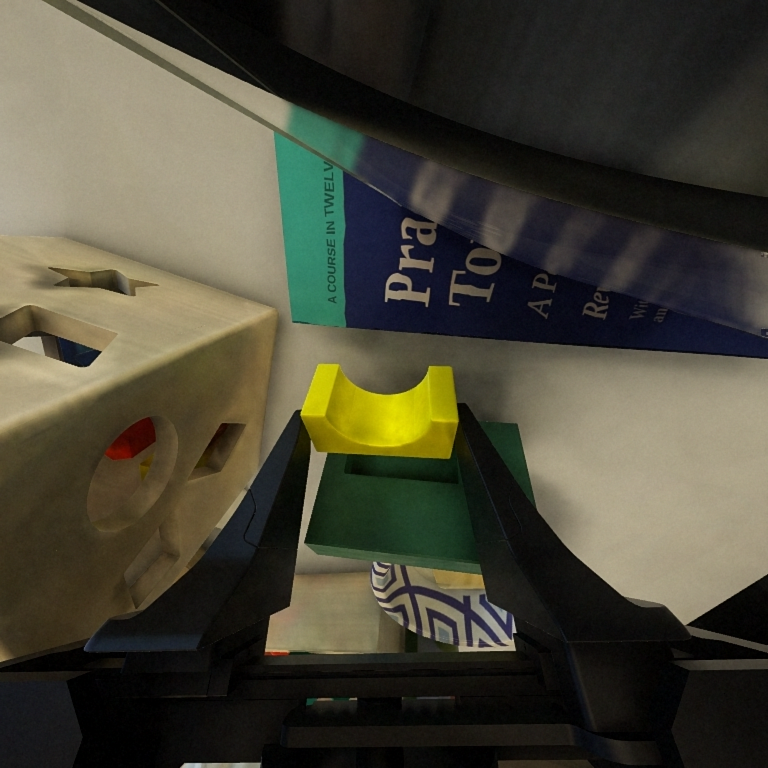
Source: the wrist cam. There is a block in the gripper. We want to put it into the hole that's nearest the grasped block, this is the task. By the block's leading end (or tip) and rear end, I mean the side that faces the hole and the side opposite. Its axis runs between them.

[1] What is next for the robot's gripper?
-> Swing the block's rear end 3.3 degrees nearer to the camera, pivoting on its leading end. Move the block 9.9 mm to the right and 0.8 mm further from the camera. Then push it straight in.
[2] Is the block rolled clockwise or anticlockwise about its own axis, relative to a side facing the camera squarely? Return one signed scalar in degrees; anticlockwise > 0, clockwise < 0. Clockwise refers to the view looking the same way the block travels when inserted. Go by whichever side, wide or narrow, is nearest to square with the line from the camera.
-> -9.2
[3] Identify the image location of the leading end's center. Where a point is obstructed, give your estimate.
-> [384, 428]
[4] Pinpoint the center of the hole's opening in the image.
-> [404, 450]
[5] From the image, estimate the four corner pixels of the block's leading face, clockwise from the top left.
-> [329, 402], [445, 406], [450, 459], [315, 453]
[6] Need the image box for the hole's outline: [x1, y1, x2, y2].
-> [343, 422, 464, 484]
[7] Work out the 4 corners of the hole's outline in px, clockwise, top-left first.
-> [354, 422], [460, 429], [464, 484], [343, 473]
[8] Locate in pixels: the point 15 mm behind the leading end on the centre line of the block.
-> [382, 409]
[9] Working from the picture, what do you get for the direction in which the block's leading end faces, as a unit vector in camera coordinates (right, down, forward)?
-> [0.05, 0.69, 0.72]
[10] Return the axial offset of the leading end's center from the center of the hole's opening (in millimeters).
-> 24.7 mm
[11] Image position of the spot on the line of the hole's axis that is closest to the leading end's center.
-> [404, 426]
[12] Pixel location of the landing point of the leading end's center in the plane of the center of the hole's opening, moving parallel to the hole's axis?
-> [386, 452]
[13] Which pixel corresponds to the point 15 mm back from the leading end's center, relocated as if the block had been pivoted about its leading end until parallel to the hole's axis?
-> [382, 410]
